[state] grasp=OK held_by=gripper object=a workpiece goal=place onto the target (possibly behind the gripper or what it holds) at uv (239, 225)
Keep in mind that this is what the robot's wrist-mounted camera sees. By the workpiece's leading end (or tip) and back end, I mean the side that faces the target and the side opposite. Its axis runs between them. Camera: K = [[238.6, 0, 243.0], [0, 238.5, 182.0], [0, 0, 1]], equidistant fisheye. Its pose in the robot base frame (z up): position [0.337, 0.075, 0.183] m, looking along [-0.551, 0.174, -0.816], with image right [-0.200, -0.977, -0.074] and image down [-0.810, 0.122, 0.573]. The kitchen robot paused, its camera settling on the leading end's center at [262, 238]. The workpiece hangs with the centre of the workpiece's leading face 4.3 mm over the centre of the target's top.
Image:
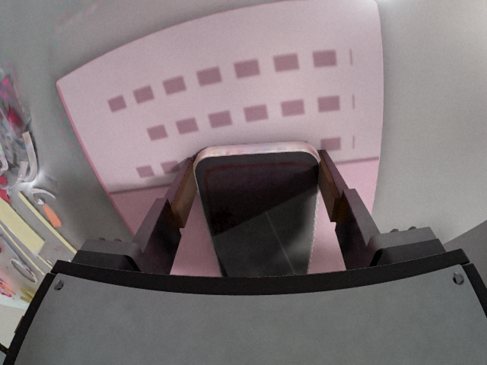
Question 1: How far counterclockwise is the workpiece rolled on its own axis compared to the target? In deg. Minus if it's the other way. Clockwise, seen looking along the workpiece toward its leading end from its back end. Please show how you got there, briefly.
Across its leading end, its midline runs from [215, 239] to [310, 235]
Matched to the target, that would run from [216, 242] to [310, 232]
So it's rolled about 5° clockwise
So: -5

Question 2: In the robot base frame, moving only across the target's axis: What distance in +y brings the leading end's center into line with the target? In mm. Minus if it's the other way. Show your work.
Move right ≈ -18.7 mm, along [-0.22, -0.97, 0.00]
Move away from the camera ≈ -8.2 mm, along [-0.97, 0.22, 0.00]
y: -18.7 × -0.97 + -8.2 × 0.22 = 16.3 mm
So: 16.3

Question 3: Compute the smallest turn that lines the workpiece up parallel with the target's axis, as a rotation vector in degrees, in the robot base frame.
[-1, -2, 0]

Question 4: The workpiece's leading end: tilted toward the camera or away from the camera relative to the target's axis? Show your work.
If it were straight, the workpiece would be seen about 48° from end-on
It's seen about 47° from end-on
Its back end leans 48 - 47 = 1° toward the camera, so its leading end points away from the camera
So: away

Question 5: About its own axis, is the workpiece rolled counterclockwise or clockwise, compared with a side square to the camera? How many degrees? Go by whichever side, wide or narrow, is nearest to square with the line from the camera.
3° counterclockwise

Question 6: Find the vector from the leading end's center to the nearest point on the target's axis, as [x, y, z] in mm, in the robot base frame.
[12.2, 16.4, 0.0]

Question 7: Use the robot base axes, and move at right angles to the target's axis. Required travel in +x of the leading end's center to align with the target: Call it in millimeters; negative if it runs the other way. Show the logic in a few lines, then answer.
Move right ≈ -18.7 mm, along [-0.22, -0.97, 0.00]
Move away from the camera ≈ -8.2 mm, along [-0.97, 0.22, 0.00]
x: -18.7 × -0.22 + -8.2 × -0.97 = 12.1 mm
So: 12.1

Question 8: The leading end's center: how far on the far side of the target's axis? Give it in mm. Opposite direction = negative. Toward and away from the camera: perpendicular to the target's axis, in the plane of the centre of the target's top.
8.2

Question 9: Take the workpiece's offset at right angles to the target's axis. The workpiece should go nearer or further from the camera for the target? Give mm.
Nearer, 8.2 mm.

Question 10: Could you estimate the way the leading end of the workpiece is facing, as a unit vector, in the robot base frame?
[-0.03, 0.02, -1.00]
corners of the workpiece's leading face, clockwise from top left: [193, 147], [317, 139], [302, 289], [230, 290]
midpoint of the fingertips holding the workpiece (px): [256, 165]
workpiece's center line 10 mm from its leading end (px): [262, 247]
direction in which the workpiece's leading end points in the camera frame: [0.06, -0.55, 0.83]
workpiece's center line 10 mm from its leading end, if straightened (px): [262, 248]
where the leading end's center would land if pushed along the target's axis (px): [262, 234]
